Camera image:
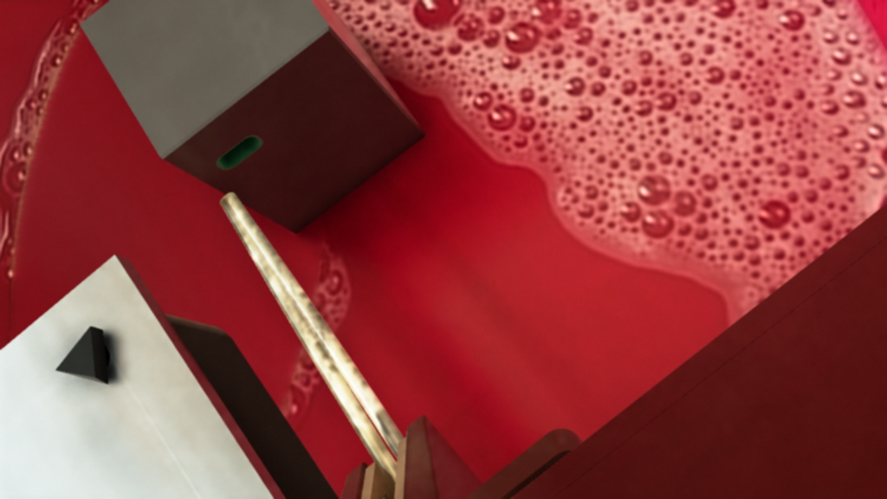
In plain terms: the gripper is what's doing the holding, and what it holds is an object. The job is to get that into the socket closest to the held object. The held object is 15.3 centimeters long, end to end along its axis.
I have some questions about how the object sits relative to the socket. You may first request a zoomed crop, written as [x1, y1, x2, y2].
[110, 110, 360, 360]
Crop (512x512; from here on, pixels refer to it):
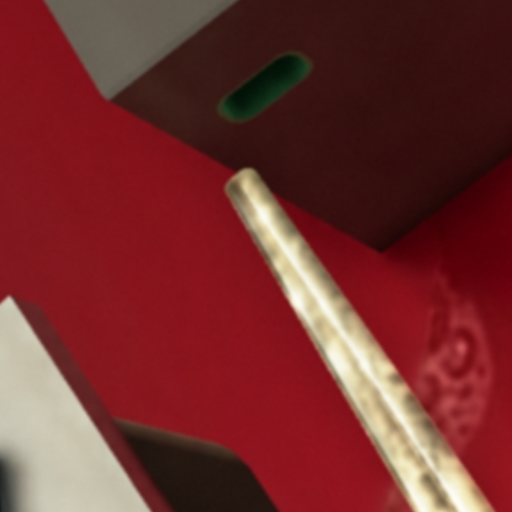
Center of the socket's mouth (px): (265, 87)
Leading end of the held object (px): (237, 177)
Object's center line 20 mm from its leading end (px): (345, 344)
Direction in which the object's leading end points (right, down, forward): [-0.54, -0.72, 0.43]
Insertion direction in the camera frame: [-0.54, -0.78, 0.32]
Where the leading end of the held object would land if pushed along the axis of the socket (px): (213, 138)
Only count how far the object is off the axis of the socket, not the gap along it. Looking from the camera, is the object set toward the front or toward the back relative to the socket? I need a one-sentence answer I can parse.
It is set toward the back.
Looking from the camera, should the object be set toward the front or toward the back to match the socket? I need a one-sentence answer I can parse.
It should be set toward the front.
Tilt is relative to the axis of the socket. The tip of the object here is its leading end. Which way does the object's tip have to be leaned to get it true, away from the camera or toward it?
Toward
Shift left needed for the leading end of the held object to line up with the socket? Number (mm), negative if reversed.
-6
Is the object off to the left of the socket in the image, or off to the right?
It's off to the left.
